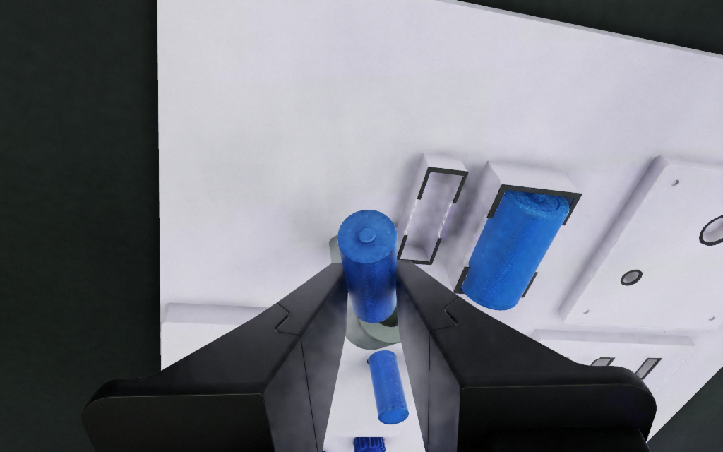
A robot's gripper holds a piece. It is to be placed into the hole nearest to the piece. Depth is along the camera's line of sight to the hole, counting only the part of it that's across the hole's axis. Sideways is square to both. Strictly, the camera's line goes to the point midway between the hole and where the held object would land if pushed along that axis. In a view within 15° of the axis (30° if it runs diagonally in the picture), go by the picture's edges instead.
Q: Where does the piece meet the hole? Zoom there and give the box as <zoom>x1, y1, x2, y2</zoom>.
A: <zoom>220, 152, 520, 452</zoom>
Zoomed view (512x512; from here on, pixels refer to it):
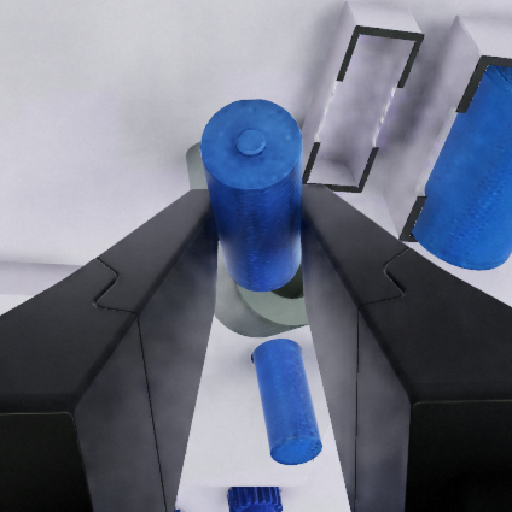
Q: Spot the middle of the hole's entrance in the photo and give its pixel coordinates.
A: (291, 262)
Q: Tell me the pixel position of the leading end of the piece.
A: (262, 256)
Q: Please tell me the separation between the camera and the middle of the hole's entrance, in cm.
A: 20.1 cm
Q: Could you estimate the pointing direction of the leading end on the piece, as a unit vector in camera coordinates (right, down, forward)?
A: [0.06, 0.45, 0.89]
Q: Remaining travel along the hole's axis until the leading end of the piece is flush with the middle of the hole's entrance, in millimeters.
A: 24.5 mm
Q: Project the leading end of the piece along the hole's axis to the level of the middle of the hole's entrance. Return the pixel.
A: (231, 275)
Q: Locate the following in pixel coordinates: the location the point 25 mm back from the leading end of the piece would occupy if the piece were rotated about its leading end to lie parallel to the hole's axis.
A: (303, 230)
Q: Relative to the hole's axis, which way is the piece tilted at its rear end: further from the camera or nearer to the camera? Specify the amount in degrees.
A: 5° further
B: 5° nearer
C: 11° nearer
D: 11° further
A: C
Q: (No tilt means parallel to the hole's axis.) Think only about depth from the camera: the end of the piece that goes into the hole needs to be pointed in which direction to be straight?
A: Toward the camera
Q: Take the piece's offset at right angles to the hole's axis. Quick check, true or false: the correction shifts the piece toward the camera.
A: False
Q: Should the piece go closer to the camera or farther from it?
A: Farther
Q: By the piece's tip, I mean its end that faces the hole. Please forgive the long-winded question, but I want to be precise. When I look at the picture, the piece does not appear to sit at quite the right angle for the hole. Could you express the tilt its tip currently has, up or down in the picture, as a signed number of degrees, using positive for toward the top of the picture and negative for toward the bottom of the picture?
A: -17°
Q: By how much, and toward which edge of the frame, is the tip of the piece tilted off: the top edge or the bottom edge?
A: 17° toward the bottom edge
